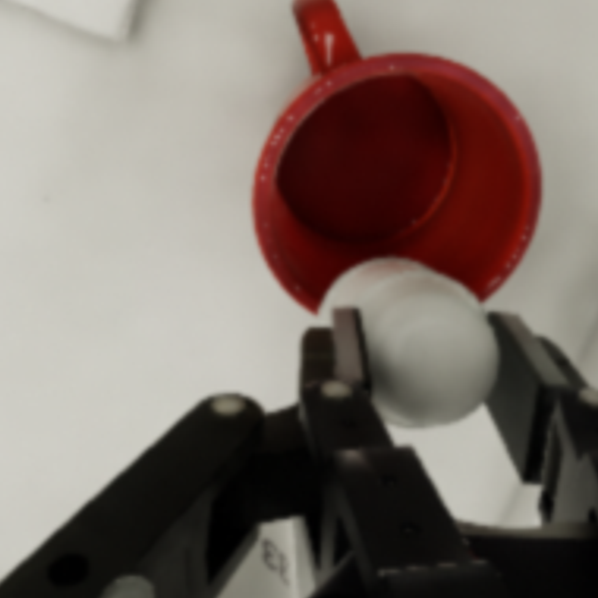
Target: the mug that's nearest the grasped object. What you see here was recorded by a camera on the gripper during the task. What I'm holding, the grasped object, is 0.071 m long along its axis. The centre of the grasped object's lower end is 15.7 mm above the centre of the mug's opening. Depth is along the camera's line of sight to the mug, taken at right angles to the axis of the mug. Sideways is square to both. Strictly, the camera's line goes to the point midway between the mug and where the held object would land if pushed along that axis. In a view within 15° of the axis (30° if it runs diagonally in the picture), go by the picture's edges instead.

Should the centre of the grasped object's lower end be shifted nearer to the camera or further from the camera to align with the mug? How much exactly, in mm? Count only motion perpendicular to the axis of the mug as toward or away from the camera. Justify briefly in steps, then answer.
Leading end at (390, 332), mug at (401, 205)
Gap along the axis ≈ 15.7 mm
Pushed straight in, it lands at (381, 311)
Its miss has a component of 84.9 px further from the camera
Scale that way ≈ 2.91 px/mm
Offset = 84.9 / 2.91 = 29.2 mm
=> nearer, 29.2 mm

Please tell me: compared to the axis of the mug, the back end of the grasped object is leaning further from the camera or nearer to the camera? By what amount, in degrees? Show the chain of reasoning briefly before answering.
Leading end at (390, 332)
50 mm back along its center line: (421, 349)
If it were straight, that would be at (427, 422)
The difference has a component of 59.8 px nearer to the camera
At about 3.69 px/mm, that's 59.8 / 3.69 = 16.2 mm
Its back end leans asin(16.2 / 50) = 19° that way, so its leading end points further from the camera
=> nearer, 19 deg

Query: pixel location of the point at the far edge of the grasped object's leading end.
(429, 396)

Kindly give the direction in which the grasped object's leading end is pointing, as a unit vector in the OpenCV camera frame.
[-0.04, 0.05, 1.00]
